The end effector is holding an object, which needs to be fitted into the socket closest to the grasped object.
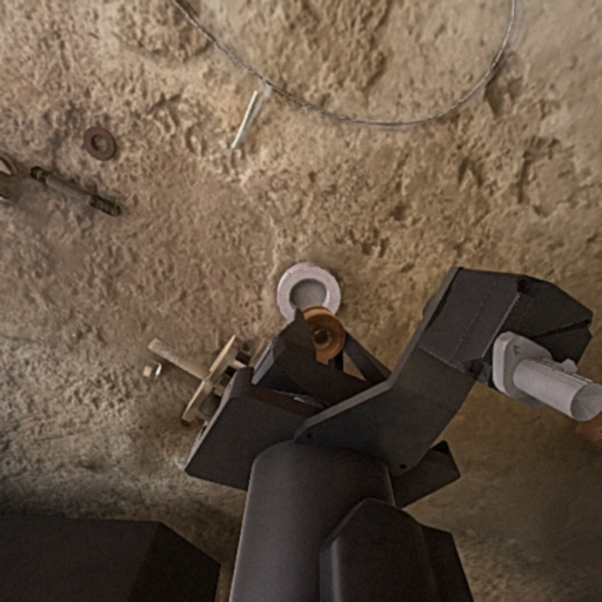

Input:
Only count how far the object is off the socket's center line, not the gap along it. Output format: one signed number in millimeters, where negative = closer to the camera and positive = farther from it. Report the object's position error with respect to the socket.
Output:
10.8

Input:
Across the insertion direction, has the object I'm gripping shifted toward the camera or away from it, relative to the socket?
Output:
It has shifted away from the camera.

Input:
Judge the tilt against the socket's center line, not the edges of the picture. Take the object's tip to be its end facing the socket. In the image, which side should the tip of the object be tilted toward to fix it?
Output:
Right

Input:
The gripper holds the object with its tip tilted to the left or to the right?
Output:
The tip is tilted to the left.

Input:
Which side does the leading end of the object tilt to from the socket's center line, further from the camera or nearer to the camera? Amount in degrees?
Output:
Further, 3 deg

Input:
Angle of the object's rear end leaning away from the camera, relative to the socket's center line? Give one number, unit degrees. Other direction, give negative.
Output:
-3
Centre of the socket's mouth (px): (309, 297)
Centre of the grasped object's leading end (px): (313, 326)
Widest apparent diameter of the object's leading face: 44 px
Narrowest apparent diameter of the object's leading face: 41 px
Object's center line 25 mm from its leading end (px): (320, 338)
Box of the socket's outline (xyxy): [289, 278, 329, 316]
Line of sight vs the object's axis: 22 deg
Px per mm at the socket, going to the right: 1.2
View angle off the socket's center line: 18 deg

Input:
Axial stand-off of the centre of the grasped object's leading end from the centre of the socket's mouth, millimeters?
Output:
Hard to tell at this size: probably 21 to 46 mm. A closer look would settle it.
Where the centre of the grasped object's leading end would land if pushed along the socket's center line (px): (310, 309)
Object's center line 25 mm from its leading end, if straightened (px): (317, 340)
